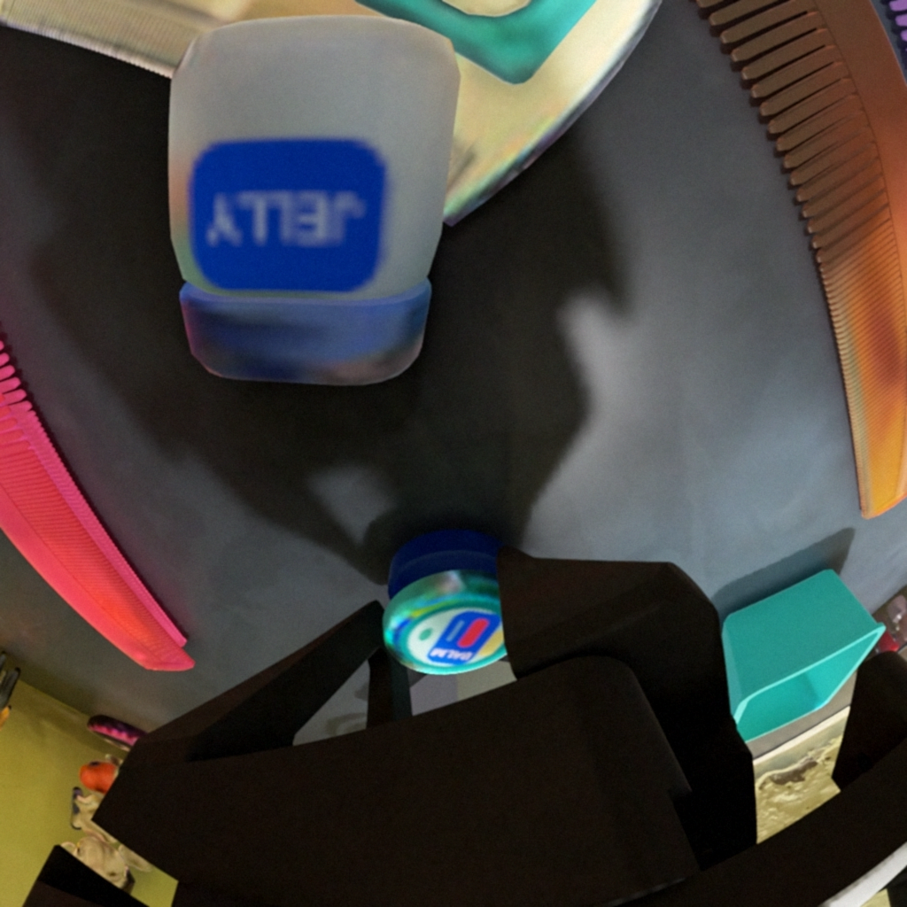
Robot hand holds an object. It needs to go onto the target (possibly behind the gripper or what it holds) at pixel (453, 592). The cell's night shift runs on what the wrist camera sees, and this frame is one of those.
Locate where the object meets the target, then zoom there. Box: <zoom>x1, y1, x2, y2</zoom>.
<zoom>320, 430, 600, 710</zoom>
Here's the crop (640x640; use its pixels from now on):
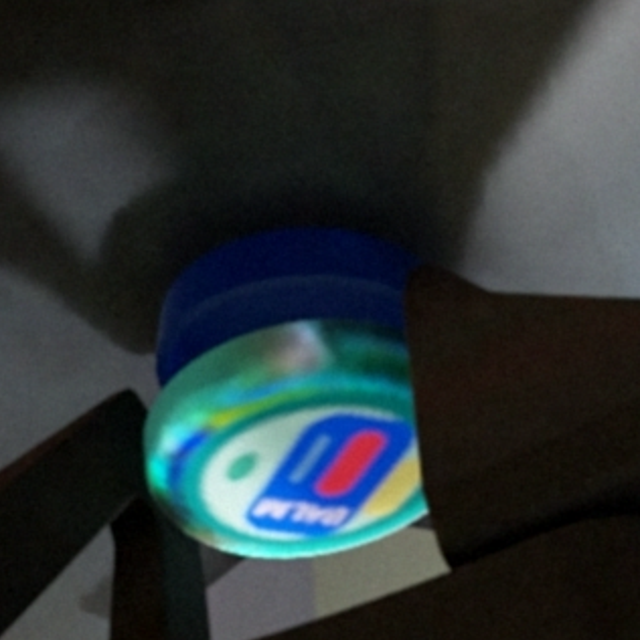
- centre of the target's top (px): (306, 371)
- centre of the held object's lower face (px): (307, 430)
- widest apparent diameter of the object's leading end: 323 px
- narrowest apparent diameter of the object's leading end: 194 px
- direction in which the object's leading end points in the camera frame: [-0.15, -0.52, 0.84]
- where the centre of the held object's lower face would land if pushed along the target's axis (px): (304, 379)
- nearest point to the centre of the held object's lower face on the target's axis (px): (309, 422)
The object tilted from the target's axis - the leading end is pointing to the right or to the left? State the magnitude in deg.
7 deg left
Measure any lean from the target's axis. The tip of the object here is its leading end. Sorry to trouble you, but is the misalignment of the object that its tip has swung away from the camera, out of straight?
Yes
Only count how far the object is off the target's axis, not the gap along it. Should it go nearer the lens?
Yes
